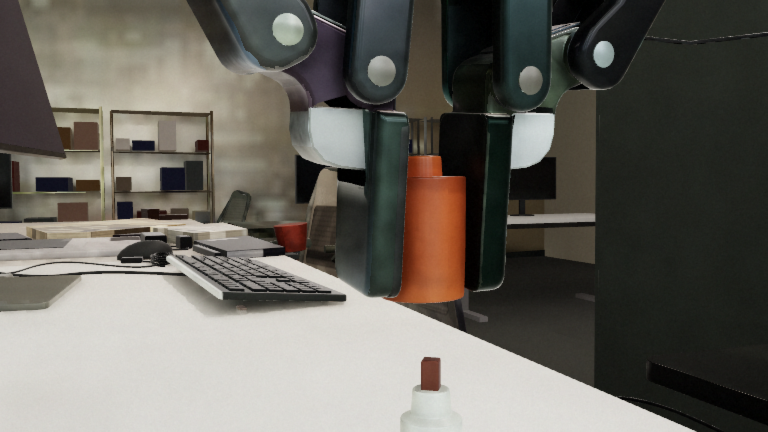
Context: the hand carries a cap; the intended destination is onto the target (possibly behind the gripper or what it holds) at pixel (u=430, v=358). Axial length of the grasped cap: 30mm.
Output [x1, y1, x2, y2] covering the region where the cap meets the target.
[290, 150, 550, 410]
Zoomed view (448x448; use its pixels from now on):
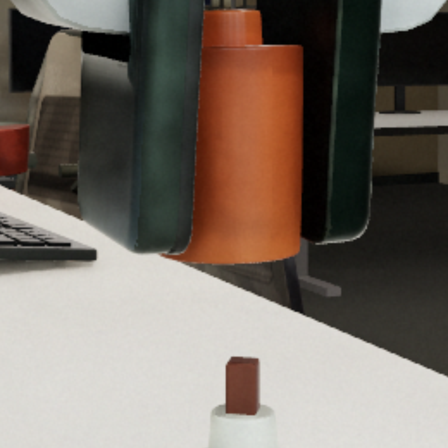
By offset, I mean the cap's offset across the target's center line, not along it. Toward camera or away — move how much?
10.2 mm toward the camera.
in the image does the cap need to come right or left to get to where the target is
right
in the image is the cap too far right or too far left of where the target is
too far left
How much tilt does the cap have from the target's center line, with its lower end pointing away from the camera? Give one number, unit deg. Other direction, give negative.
0.3
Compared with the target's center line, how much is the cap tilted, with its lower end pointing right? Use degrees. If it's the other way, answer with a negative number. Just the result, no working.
0.7
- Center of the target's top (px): [242, 359]
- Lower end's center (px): [227, 252]
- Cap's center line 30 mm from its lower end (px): [223, 12]
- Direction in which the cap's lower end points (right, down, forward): [0.02, 1.00, 0.05]
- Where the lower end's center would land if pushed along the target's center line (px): [227, 339]
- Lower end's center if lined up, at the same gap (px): [242, 265]
